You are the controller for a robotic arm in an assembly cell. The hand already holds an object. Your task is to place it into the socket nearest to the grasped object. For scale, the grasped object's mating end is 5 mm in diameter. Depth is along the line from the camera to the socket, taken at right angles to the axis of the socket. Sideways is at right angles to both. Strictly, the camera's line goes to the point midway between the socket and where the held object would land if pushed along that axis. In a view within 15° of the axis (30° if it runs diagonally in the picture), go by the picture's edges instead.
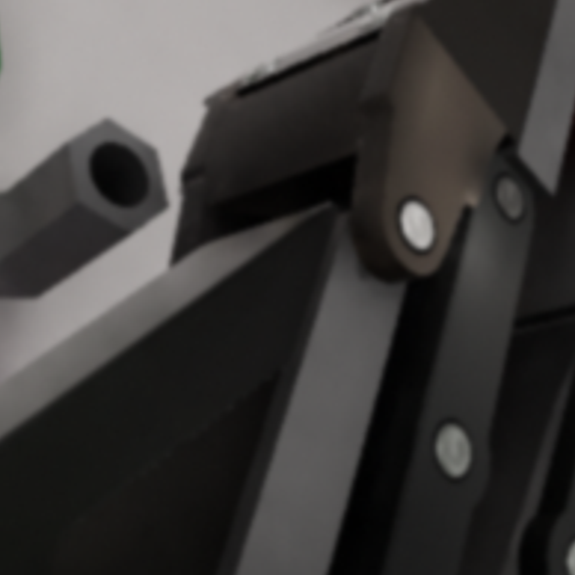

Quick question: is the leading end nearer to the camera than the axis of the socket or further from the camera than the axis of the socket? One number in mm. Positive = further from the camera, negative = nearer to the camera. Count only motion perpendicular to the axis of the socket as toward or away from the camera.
6.8
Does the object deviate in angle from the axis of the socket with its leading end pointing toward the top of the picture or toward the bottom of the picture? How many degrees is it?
Can't tell exactly from this view: somewhere between 21° up and 10° down. I'd look again from closer, or from another side.
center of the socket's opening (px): [119, 174]
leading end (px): [183, 191]
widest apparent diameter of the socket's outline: 71 px
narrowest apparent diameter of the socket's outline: 52 px
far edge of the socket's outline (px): [141, 160]
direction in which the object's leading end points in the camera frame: [-0.71, 0.25, 0.66]
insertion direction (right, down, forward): [-0.66, 0.42, 0.62]
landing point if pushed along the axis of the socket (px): [176, 196]
